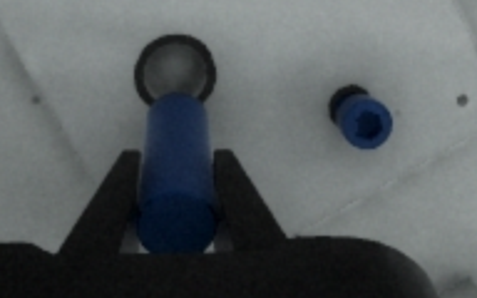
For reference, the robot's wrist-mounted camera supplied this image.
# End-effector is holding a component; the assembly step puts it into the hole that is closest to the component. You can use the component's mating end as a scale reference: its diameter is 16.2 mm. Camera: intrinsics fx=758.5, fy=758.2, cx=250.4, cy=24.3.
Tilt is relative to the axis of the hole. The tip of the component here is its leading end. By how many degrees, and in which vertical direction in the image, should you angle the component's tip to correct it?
11° down
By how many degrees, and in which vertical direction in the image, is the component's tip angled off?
11° up
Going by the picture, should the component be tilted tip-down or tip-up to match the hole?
tip-down
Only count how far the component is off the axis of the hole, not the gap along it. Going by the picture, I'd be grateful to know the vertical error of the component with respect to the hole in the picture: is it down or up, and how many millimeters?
Down, 10.7 mm
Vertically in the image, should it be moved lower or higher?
Higher
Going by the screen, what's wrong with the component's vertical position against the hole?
It's low
